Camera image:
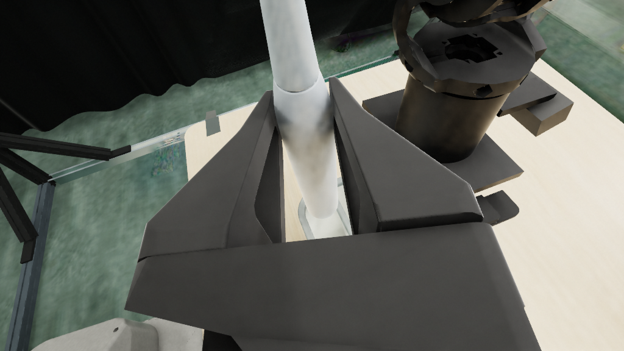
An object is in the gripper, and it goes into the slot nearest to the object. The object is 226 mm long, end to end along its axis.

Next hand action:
Tilt the object's tail end 11° further from the camera, pivoting on its bottom. Then push it straight in.
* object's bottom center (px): (322, 204)
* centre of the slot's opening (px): (326, 223)
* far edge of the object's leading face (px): (319, 189)
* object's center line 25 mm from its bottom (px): (320, 193)
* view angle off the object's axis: 17°
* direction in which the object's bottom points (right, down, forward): [0.09, 0.38, 0.92]
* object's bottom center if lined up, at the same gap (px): (322, 204)
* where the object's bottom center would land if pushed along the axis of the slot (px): (326, 223)
